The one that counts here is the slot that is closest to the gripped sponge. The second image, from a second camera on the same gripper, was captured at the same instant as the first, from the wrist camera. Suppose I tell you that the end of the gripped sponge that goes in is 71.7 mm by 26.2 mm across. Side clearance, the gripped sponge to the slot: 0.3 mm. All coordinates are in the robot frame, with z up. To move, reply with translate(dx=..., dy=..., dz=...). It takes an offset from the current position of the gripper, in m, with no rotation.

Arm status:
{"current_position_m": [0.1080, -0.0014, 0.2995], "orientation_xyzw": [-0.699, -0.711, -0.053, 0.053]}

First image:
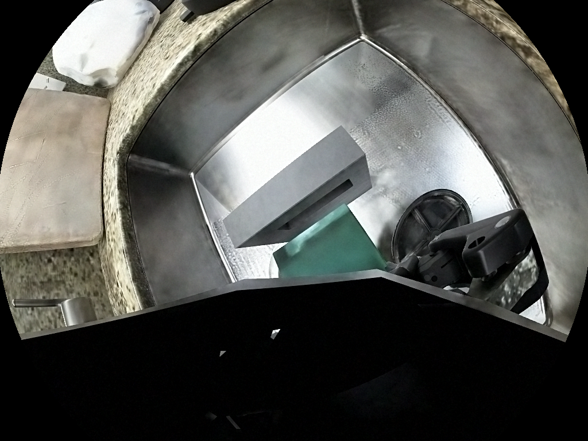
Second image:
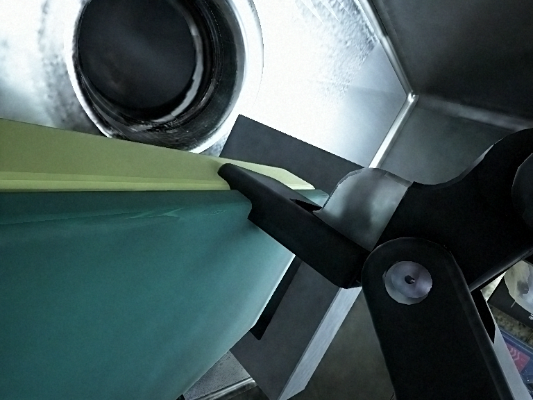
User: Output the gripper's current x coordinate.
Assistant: 0.1080 m

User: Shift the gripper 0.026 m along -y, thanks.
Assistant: translate(dx=0.0000, dy=-0.0260, dz=0.0000)

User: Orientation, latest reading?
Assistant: [-0.699, -0.711, -0.053, 0.053]
